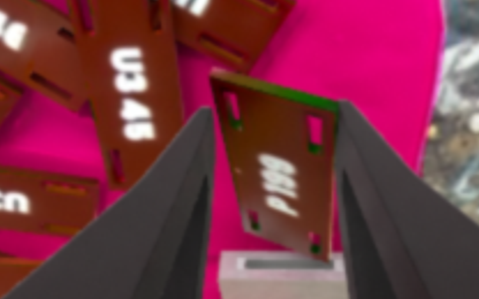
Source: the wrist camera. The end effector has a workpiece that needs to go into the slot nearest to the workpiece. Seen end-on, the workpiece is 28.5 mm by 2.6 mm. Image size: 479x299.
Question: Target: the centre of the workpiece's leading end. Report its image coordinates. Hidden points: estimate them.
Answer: [286, 243]
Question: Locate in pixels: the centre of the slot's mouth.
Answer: [289, 264]
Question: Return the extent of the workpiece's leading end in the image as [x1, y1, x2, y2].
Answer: [244, 223, 330, 263]
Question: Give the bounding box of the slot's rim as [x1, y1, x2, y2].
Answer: [244, 258, 334, 270]
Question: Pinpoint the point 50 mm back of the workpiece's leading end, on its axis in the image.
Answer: [278, 162]
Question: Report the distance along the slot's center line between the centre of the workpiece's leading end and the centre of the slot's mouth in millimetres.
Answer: 9.4 mm
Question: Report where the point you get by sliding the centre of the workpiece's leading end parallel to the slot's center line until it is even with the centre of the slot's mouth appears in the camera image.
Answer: [287, 258]
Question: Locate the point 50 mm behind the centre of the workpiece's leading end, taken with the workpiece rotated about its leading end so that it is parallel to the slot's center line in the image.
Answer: [280, 141]
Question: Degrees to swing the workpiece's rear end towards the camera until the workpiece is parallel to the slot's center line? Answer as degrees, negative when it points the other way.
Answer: -7
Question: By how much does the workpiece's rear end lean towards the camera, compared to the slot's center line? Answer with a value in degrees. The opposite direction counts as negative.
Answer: 7
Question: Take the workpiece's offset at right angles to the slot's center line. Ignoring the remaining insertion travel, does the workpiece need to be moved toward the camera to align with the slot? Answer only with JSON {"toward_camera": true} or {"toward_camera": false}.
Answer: {"toward_camera": true}
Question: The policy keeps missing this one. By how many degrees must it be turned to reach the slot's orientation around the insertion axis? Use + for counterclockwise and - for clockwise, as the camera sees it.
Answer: 20°
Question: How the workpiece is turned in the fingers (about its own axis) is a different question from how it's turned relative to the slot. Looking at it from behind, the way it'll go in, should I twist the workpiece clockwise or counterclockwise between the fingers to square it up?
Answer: counterclockwise
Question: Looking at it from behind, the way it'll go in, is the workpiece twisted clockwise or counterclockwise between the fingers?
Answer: clockwise
